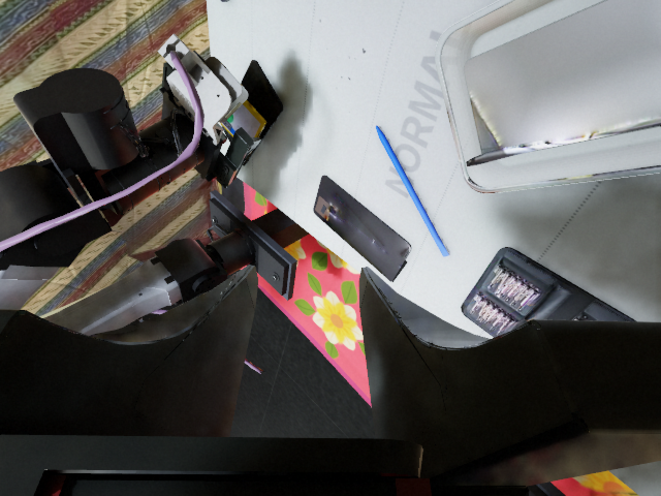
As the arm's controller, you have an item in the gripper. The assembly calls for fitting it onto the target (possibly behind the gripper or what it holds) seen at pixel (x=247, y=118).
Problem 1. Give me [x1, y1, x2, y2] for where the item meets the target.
[180, 10, 390, 220]
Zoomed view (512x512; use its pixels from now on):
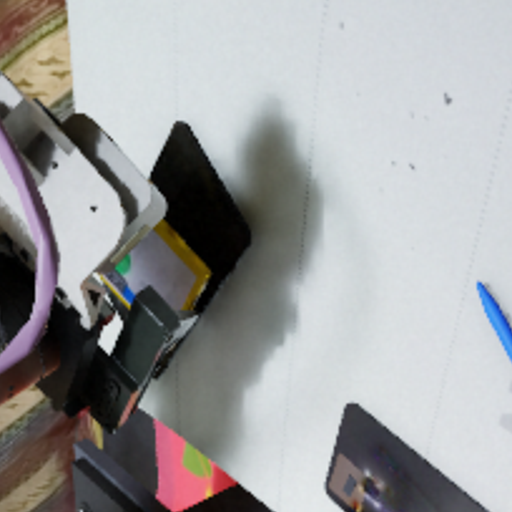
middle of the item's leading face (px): (151, 268)
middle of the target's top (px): (164, 264)
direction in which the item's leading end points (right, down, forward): [0.59, -0.63, 0.51]
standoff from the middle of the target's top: 12.6 mm
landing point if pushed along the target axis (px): (169, 263)
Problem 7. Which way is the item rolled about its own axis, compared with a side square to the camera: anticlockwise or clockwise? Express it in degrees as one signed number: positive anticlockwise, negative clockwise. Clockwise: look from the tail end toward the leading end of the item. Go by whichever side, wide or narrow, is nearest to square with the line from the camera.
19.3
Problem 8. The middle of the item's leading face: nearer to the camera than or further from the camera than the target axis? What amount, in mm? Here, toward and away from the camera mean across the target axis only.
Can't tell exactly from this view: somewhere between 15.0 mm nearer and 3.0 mm nearer. A closer look or another angle would help.
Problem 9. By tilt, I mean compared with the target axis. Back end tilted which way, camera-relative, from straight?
Toward the camera.
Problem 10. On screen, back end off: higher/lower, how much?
Lower, 13.3°
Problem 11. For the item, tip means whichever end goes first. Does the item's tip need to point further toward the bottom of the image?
Yes
